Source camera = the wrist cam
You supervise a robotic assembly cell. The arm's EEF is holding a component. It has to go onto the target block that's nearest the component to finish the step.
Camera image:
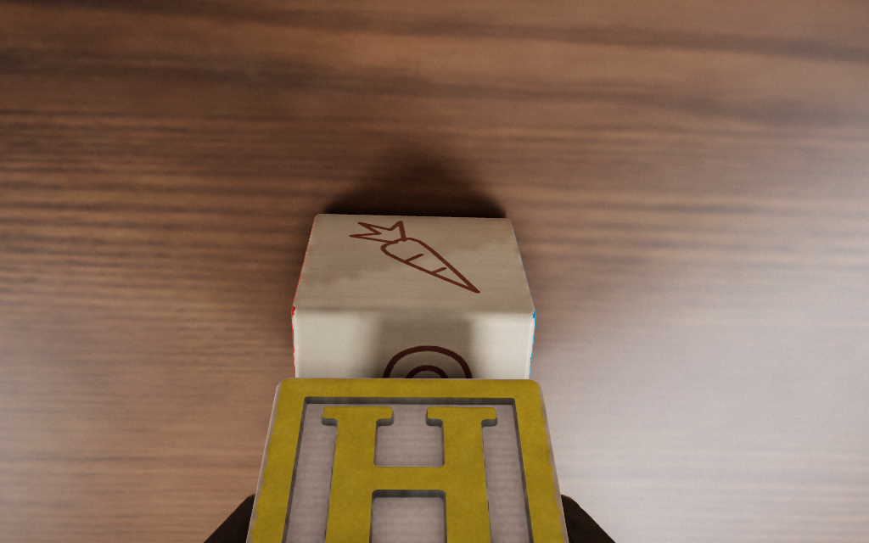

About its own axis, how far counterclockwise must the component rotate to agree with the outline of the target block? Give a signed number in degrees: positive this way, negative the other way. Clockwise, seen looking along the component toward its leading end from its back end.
-1.0
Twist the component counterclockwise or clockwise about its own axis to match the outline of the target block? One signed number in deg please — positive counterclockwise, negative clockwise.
-1.0
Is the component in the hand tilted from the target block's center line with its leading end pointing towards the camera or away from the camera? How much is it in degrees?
8.6° towards
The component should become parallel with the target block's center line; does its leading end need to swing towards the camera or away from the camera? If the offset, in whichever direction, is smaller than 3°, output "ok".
Away
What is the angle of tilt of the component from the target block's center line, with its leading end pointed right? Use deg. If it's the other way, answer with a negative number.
0.5
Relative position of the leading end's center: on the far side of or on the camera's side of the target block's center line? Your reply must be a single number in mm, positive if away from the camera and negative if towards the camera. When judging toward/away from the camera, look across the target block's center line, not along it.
3
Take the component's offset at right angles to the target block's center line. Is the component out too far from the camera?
Yes
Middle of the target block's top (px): [411, 411]
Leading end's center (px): [409, 466]
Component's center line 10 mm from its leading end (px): [408, 534]
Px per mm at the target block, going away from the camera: 6.3
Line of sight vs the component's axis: 48.8°
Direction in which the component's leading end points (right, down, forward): [-0.02, -0.58, 0.81]
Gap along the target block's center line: 7 mm
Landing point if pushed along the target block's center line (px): [409, 429]
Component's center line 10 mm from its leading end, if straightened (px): [409, 525]
